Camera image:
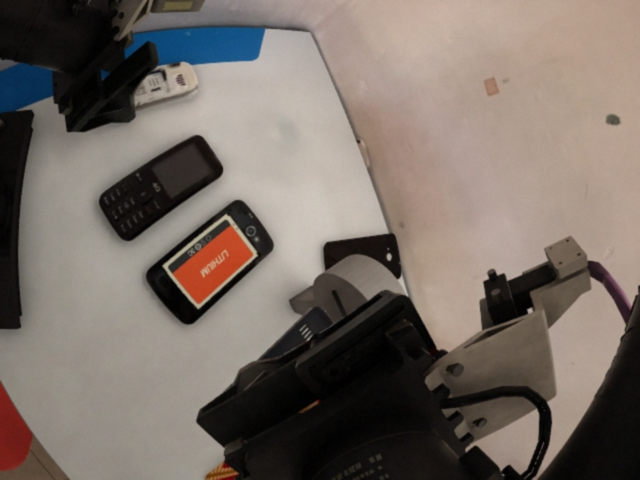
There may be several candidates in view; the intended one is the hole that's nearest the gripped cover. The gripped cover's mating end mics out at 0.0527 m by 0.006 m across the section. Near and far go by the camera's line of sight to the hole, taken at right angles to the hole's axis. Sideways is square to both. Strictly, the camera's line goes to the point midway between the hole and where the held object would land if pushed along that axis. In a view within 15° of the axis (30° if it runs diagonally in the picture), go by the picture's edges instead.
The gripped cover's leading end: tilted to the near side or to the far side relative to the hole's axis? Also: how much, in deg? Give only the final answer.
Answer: 6.1° to the far side
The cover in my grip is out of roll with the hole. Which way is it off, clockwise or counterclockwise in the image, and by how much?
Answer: Counterclockwise, by 4.5°.
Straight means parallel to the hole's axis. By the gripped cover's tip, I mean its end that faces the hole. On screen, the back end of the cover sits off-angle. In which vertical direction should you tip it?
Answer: Up
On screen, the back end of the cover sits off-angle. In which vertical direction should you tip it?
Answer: Up
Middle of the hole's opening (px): (345, 316)
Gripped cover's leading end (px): (334, 325)
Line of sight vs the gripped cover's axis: 59.4°
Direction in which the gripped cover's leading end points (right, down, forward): [0.59, -0.48, 0.65]
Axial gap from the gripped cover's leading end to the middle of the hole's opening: 14.2 mm
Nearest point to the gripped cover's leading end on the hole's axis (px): (333, 326)
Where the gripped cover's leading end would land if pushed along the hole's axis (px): (346, 316)
